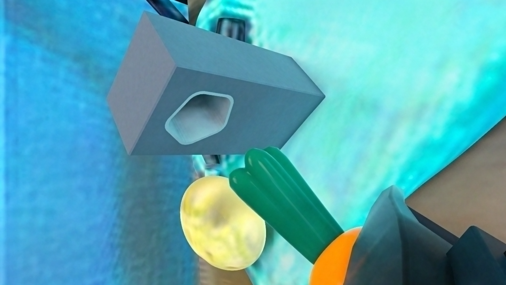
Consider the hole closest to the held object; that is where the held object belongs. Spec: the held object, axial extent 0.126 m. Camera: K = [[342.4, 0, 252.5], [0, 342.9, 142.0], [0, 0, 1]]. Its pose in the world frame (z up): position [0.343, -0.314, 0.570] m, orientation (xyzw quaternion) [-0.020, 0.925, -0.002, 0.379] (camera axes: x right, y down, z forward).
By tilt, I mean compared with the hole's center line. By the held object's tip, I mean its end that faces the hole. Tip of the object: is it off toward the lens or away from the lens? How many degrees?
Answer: Away from the lens, 2°
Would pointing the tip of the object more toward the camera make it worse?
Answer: No
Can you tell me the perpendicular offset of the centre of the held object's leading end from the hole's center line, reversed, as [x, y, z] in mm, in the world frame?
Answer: [3.9, 3.9, 1.4]
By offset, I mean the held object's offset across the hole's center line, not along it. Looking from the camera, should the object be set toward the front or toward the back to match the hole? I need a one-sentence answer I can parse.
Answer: It should be set toward the back.
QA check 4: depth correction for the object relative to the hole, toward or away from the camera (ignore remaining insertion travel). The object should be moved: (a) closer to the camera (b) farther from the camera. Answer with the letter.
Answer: b
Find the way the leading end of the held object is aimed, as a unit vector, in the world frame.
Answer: [0.82, -0.57, 0.10]
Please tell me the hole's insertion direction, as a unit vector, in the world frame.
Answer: [0.71, -0.71, 0.00]
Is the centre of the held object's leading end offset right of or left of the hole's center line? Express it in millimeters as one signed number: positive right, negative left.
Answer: 5.1
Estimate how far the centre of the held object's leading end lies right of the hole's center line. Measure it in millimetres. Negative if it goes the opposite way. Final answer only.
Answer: 5.1
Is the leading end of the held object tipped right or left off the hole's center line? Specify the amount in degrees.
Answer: 12° left
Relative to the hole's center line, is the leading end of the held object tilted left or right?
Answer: left
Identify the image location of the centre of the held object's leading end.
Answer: x=248, y=164
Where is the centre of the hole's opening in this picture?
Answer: x=201, y=118
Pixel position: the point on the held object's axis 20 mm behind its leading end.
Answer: x=298, y=214
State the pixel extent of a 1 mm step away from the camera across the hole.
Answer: 1.9
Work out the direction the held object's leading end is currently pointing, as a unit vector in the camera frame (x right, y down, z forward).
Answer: [-0.63, -0.60, 0.49]
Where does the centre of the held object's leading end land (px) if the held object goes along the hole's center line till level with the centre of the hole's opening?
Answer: x=212, y=106
